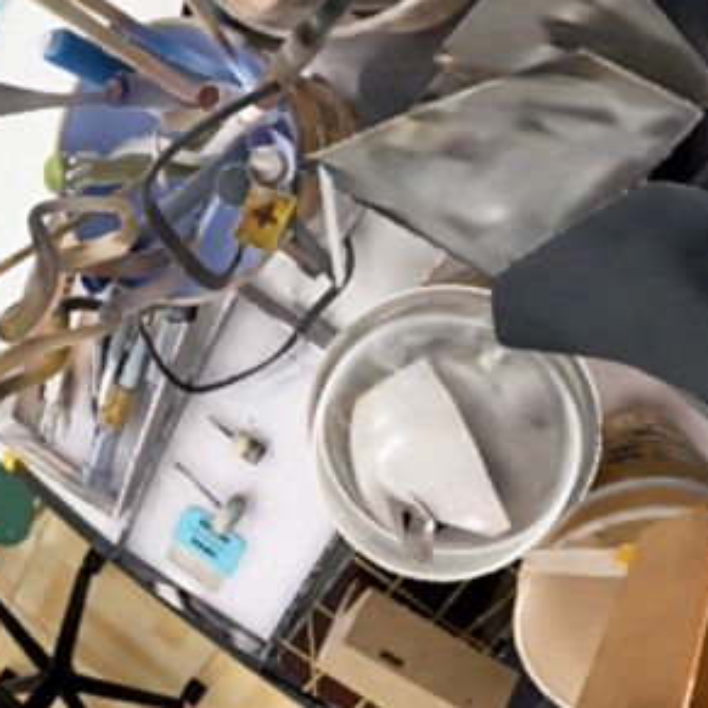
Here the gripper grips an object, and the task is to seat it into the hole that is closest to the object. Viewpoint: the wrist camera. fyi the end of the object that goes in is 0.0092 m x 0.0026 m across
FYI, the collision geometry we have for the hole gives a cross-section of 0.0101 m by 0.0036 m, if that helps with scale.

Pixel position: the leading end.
[529, 560]

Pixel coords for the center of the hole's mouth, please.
[392, 658]

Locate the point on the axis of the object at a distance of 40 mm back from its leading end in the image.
[605, 561]

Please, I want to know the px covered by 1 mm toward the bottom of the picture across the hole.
2.5

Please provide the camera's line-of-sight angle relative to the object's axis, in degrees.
22.2 deg

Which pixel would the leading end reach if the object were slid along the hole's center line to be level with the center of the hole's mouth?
[388, 654]

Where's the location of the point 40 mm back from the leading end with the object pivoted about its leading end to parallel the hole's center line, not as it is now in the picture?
[616, 501]

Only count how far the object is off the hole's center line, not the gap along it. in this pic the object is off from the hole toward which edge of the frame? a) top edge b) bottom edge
a

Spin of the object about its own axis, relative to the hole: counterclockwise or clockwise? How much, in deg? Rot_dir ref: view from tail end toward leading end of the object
counterclockwise, 1.7 deg

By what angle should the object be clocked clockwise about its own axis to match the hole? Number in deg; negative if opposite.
+1.7

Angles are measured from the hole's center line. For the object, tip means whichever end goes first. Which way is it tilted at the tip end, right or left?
right

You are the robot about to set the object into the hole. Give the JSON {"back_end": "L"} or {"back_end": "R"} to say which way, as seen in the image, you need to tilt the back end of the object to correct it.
{"back_end": "R"}

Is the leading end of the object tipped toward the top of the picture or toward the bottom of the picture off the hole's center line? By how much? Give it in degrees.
up, 18.5 deg
